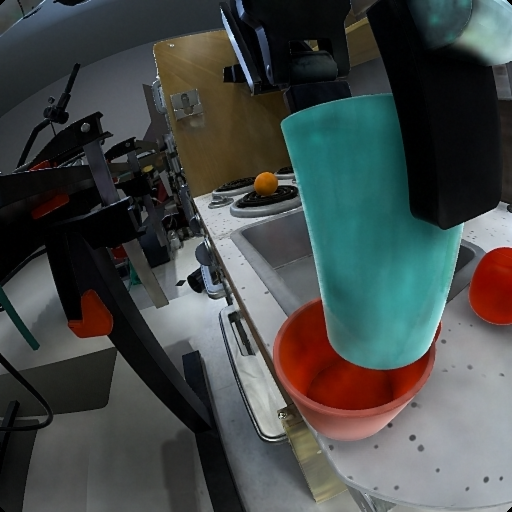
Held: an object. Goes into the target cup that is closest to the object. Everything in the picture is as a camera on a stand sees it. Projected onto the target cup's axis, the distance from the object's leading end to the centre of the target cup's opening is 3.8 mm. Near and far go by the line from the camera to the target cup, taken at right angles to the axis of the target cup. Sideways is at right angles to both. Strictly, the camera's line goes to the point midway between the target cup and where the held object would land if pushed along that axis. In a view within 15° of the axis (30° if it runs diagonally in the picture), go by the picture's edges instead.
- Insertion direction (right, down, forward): [0.22, 0.87, 0.44]
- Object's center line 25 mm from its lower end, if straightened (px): x=386, y=267
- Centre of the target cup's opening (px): x=355, y=339
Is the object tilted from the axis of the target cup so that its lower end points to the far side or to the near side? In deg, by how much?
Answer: 6.0° to the near side
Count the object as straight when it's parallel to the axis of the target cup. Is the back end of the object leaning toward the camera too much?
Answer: No
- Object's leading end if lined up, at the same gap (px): x=355, y=332
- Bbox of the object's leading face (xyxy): [327, 300, 432, 371]
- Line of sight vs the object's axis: 50.0°
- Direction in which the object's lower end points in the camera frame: [0.19, 0.92, 0.35]
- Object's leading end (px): x=380, y=330
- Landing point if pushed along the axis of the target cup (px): x=379, y=337
